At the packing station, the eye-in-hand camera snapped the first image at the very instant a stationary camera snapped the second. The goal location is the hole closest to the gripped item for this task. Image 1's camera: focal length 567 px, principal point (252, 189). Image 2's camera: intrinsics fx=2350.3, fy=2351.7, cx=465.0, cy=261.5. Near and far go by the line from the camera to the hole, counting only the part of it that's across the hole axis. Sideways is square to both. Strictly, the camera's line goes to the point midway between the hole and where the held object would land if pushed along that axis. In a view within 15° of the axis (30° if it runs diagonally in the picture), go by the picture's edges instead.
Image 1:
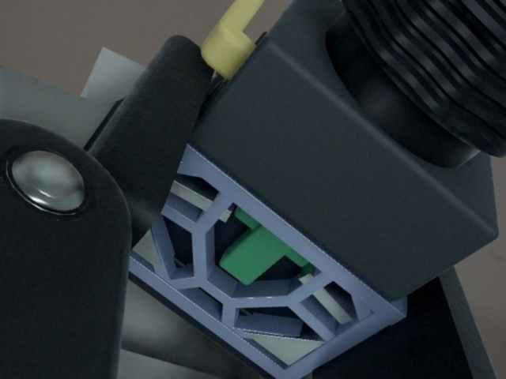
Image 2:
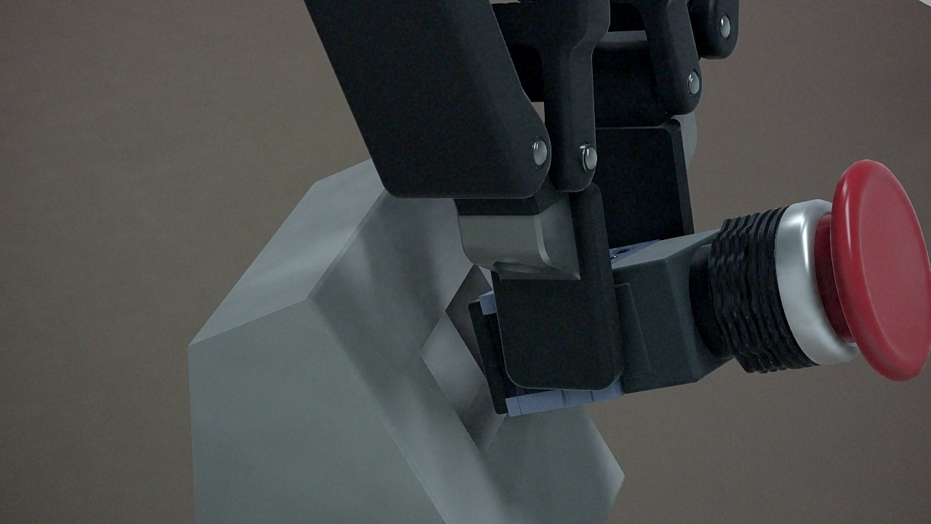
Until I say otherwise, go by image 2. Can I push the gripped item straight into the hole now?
Not yet. Swing the gripped item's rear end 8 degrees toward the top of the picture, pivoting on its leading end. Twist it 18 degrees counterclockwise, as seen from its rear end. Then guide it straight in.

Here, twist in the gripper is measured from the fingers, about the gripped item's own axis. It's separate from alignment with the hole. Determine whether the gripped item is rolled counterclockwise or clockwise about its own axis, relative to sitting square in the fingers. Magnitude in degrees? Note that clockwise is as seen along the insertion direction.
7 degrees clockwise

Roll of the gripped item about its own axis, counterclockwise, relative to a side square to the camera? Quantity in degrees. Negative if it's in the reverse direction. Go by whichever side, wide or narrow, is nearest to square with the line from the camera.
+8
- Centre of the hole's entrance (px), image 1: (182, 292)
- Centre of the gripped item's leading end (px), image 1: (207, 269)
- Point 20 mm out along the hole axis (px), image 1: (239, 240)
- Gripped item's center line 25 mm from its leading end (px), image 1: (308, 176)
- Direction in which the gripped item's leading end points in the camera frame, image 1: [-0.57, 0.57, 0.59]
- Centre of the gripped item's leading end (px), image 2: (521, 339)
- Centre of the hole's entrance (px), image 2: (479, 356)
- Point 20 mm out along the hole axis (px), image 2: (565, 324)
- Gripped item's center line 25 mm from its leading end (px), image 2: (636, 317)
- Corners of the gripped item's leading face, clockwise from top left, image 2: (465, 304), (546, 266), (573, 371), (494, 416)
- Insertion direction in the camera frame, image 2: [-0.82, 0.32, 0.47]
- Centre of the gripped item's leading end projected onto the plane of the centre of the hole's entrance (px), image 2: (478, 354)
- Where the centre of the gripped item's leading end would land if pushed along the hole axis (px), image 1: (180, 293)
